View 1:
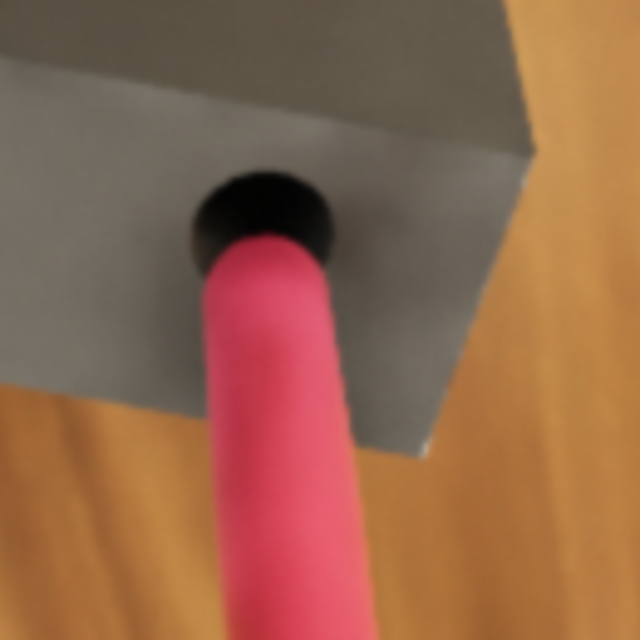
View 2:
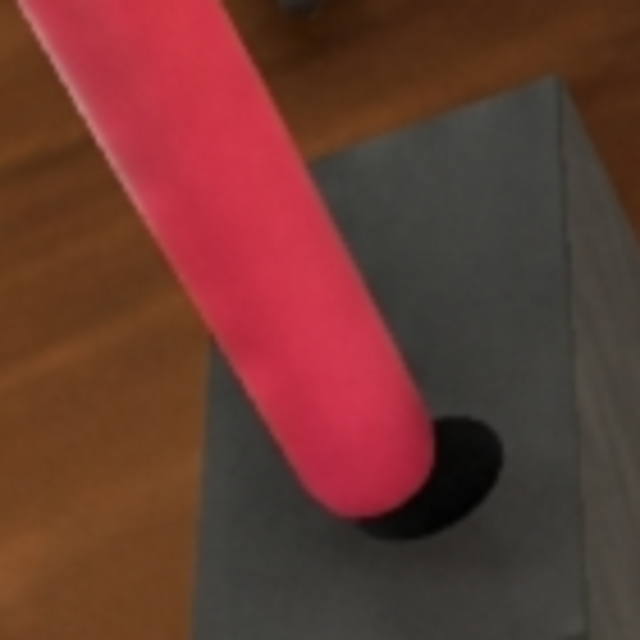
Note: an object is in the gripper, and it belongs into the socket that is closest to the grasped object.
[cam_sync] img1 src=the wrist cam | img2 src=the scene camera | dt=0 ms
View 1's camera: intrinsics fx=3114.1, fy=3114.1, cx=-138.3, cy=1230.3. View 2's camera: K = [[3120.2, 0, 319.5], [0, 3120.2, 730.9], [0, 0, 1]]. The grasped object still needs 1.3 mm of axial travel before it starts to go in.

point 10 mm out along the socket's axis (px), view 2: [361, 365]
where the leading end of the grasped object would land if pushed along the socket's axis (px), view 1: [261, 266]
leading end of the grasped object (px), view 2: [383, 482]
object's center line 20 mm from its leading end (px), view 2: [253, 245]
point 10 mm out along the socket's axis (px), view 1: [268, 311]
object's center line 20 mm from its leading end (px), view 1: [278, 427]
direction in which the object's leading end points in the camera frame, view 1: [0.03, -0.73, 0.68]
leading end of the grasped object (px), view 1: [262, 275]
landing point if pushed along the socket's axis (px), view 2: [391, 495]
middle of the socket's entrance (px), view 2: [425, 478]
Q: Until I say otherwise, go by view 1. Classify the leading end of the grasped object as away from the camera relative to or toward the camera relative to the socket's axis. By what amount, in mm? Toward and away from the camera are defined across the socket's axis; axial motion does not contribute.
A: 2.4 mm away
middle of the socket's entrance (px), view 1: [261, 236]
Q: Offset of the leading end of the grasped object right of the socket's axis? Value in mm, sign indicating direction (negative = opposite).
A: -0.2
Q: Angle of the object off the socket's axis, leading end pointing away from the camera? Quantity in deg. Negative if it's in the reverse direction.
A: +1
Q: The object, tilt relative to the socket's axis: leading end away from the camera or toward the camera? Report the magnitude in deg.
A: 1° away
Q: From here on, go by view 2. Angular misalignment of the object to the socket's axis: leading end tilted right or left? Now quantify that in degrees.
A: 1° left
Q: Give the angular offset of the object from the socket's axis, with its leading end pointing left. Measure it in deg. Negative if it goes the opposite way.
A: +1
